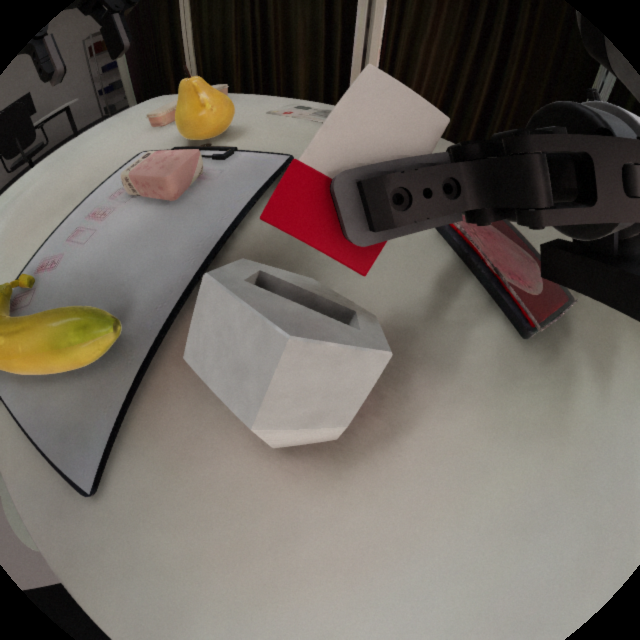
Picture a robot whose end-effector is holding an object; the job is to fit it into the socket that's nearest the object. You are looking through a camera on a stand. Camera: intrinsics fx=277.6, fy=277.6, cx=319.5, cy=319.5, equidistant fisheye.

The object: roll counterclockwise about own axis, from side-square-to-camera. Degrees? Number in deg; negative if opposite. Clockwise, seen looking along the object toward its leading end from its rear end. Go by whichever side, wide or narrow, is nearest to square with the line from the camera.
+6

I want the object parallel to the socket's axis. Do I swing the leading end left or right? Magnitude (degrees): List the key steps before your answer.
Leading end at (312, 244)
50 mm back along its center line: (387, 122)
If it were straight, that would be at (373, 113)
The difference has a component of 16.9 px right
At about 3.04 px/mm, that's 16.9 / 3.04 = 5.6 mm
Its rear end leans asin(5.6 / 50) = 6° that way, so its leading end points left
Answer: Right, 6°

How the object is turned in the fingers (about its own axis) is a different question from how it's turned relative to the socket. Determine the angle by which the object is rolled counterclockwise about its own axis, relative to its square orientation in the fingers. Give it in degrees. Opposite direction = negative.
-3

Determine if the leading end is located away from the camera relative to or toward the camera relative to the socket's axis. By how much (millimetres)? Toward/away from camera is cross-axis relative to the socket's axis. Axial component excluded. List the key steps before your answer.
Leading end at (312, 244), socket at (305, 297)
Gap along the axis ≈ 16.1 mm
Pushed straight in, it lands at (293, 288)
Its miss has a component of 3.1 px away from the camera
Scale that way ≈ 0.79 px/mm
Offset = 3.1 / 0.79 = 3.9 mm
Answer: Away, 3.9 mm

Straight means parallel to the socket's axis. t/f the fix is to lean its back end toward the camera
true

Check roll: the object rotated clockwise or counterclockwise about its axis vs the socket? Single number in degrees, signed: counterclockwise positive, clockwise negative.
+8

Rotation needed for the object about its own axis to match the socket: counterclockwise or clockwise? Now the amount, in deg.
Clockwise, 8°

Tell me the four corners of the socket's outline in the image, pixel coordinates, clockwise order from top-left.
(243, 280), (260, 270), (355, 311), (360, 330)

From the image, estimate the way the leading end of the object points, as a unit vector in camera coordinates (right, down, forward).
[-0.50, 0.82, 0.28]
